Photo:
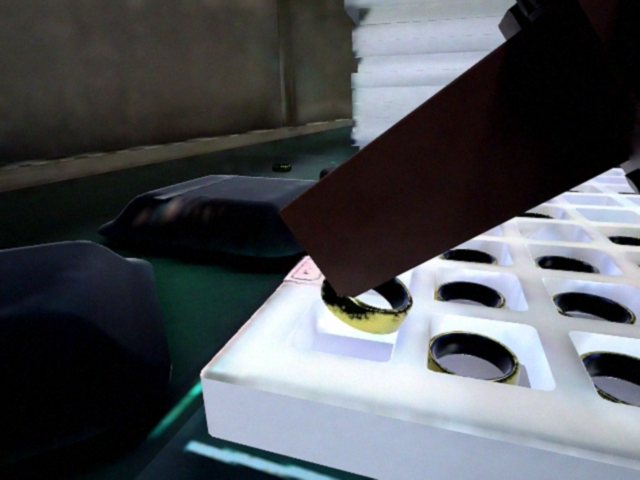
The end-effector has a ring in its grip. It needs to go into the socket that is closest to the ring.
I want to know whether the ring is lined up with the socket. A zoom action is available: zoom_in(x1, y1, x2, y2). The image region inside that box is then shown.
zoom_in(240, 220, 490, 470)
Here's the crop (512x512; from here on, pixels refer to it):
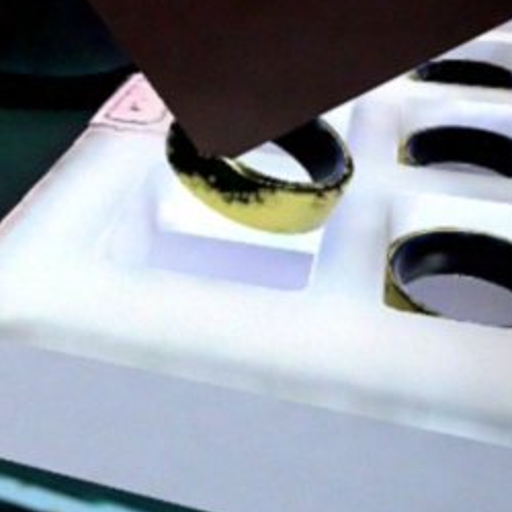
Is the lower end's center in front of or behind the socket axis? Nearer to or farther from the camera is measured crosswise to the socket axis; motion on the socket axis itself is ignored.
in front
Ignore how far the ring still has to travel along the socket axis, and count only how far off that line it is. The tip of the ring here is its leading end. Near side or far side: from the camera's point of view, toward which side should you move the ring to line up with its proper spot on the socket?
Far side
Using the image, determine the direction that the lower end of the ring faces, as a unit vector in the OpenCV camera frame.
[-0.33, 0.84, 0.43]
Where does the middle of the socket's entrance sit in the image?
(220, 216)
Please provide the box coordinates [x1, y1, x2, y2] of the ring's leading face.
[163, 118, 331, 238]
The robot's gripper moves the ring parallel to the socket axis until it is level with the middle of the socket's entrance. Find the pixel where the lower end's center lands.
(247, 228)
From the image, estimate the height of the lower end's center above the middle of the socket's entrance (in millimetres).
8.2
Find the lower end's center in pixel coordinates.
(248, 173)
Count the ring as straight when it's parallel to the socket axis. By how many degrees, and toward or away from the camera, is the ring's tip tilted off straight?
6.3 degrees, away from the camera.
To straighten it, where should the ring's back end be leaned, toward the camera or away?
It should be leaned away from the camera.
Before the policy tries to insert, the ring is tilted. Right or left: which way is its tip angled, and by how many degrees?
Left, 20.8 degrees
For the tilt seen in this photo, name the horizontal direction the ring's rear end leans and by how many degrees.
Right, 20.8°
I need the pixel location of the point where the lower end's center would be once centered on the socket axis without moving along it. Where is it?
(220, 162)
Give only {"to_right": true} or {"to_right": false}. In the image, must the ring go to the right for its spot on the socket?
{"to_right": false}
